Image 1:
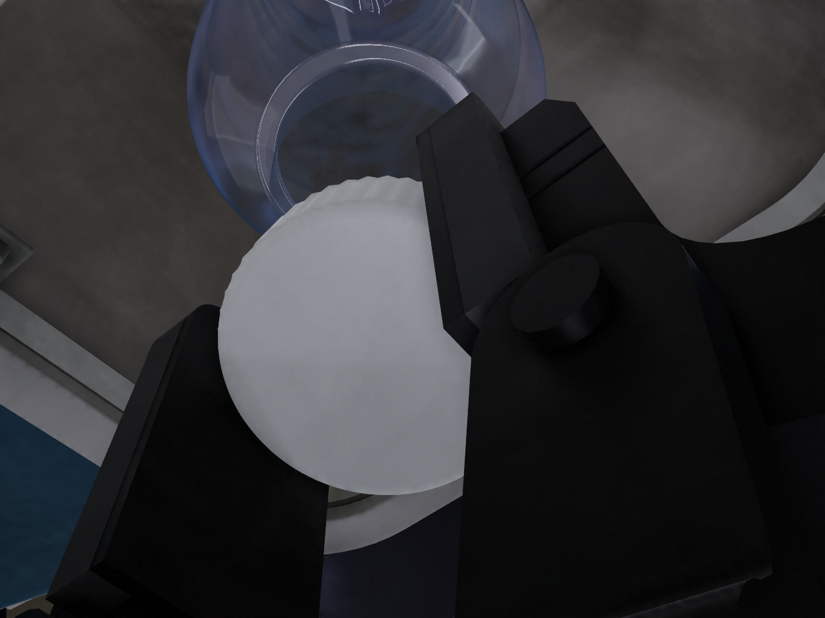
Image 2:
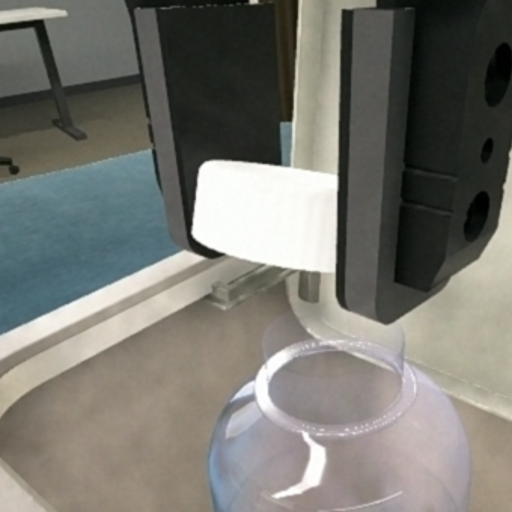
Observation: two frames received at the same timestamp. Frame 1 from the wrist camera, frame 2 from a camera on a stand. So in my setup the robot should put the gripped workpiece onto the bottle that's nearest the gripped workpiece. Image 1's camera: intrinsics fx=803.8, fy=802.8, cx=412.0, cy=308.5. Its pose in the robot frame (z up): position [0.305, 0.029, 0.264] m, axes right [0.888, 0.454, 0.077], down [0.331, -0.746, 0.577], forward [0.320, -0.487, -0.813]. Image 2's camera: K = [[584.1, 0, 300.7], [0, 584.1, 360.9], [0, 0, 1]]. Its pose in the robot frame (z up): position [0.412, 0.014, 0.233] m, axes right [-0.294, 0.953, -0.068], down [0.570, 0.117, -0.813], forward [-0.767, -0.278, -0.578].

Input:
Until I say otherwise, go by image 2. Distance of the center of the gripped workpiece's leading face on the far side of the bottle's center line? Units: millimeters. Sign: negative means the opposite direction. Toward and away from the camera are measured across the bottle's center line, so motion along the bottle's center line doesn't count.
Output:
-2

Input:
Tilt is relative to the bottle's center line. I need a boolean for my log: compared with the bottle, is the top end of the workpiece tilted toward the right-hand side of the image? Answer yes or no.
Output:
yes

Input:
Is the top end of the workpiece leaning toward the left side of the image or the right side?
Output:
Right side

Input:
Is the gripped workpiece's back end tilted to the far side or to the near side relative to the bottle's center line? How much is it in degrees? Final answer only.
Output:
14° to the far side

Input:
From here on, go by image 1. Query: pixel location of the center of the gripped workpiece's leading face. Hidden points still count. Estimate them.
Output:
x=389, y=320

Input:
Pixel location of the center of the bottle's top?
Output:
x=372, y=158

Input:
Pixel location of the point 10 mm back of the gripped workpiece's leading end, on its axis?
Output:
x=373, y=358

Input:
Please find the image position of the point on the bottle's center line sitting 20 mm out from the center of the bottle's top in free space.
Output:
x=379, y=234

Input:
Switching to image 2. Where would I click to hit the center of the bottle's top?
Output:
x=334, y=379

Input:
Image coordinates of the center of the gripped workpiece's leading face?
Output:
x=292, y=247

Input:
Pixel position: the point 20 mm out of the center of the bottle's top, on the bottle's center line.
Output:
x=330, y=285

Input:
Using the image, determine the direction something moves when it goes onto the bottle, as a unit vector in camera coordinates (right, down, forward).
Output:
[0.07, 0.81, 0.58]

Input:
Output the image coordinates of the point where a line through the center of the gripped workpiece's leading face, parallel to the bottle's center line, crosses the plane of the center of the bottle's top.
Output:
x=304, y=386

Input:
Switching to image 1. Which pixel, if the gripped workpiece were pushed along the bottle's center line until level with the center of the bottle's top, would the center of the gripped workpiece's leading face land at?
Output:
x=378, y=199

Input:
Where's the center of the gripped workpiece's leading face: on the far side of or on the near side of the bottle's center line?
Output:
far side

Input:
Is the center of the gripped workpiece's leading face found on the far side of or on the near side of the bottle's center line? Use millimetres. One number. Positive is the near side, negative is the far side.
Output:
-6
